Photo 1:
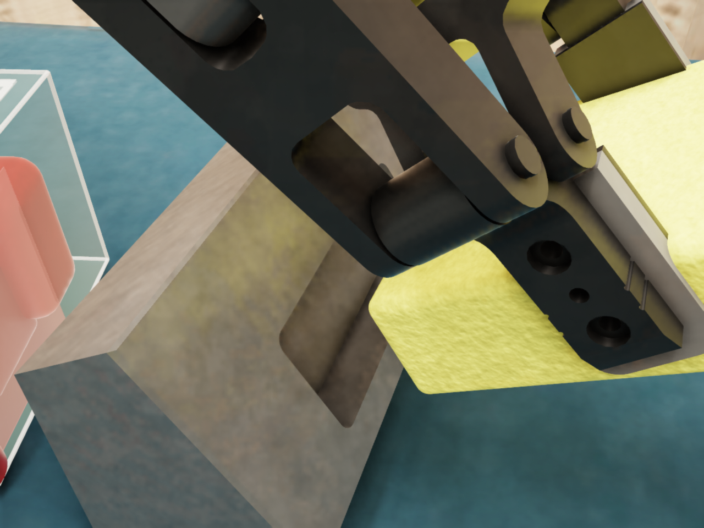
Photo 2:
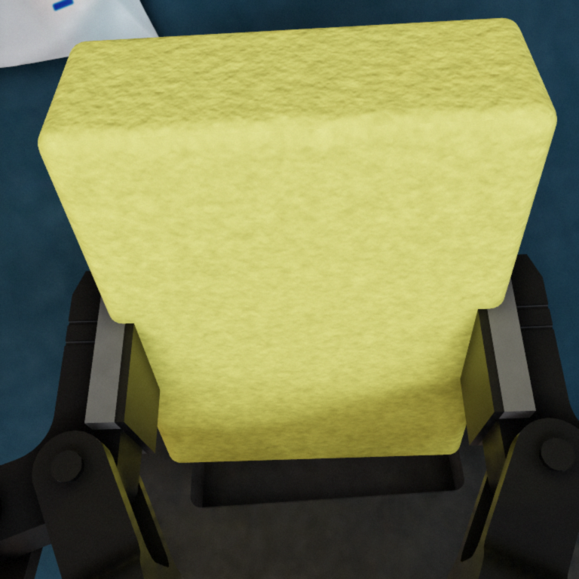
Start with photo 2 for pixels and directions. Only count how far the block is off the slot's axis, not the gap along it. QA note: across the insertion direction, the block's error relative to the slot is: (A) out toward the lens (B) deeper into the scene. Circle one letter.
A
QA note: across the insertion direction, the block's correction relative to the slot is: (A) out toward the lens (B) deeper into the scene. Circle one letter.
B
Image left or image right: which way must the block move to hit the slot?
Image right
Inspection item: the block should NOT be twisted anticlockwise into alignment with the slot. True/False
False
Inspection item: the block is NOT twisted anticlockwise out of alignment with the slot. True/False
True
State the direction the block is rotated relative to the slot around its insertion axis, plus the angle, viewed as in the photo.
clockwise, 1.6°
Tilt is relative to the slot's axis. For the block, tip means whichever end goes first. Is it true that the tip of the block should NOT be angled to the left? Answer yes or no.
yes
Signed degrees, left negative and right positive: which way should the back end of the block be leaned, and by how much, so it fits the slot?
-1.9°
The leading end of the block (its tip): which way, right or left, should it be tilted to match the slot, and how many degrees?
Right, 1.9°
